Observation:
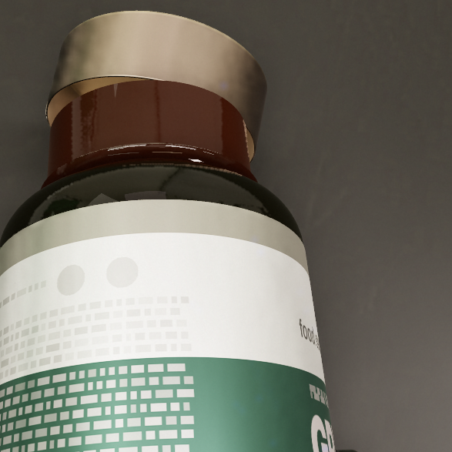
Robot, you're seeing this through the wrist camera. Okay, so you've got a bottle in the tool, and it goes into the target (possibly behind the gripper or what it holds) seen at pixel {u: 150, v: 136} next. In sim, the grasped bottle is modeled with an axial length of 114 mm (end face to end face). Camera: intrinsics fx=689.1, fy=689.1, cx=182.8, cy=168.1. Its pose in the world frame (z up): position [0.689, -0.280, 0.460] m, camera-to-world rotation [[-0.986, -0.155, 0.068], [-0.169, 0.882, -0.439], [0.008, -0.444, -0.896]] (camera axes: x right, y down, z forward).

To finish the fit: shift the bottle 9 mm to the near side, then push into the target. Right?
Not yet. That move goes the wrong way. Swing the bottle's rear end 12° left and 6° to the far side, pivoting on its leading end. Move the bottle 9 mm to the far side. Then slide it straight in.
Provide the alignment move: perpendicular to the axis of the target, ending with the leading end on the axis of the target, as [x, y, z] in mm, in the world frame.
[1.0, 0.0, -8.5]
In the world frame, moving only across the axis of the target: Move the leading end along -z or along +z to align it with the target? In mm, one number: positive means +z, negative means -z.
-9
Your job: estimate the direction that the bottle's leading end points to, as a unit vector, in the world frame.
[0.22, -0.97, -0.07]
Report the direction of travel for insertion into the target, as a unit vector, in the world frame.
[0.00, -1.00, 0.00]
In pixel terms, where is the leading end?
[148, 140]
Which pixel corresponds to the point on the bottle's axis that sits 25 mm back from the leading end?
[151, 238]
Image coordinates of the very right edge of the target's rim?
[252, 159]
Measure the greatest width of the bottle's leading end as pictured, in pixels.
196 px
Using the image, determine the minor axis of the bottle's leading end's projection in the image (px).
107 px
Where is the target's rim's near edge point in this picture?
[162, 81]
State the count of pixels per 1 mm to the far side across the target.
1.9
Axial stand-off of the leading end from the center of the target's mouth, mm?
5 mm
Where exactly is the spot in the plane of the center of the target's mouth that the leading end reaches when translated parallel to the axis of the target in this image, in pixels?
[153, 120]
